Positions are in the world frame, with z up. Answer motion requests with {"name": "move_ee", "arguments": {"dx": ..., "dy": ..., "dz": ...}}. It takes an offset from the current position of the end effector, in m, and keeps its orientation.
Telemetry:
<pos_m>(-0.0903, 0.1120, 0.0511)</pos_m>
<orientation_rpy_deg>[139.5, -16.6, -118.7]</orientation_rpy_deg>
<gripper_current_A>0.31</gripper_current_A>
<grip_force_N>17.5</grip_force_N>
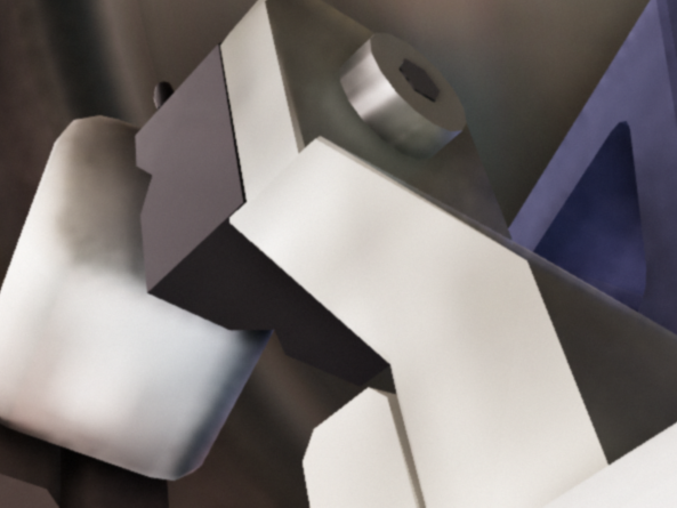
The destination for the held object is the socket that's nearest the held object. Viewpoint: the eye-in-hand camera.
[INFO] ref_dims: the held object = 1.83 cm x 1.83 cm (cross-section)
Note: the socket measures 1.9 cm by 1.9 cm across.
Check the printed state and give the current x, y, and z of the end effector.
(-0.0903, 0.1120, 0.0511)
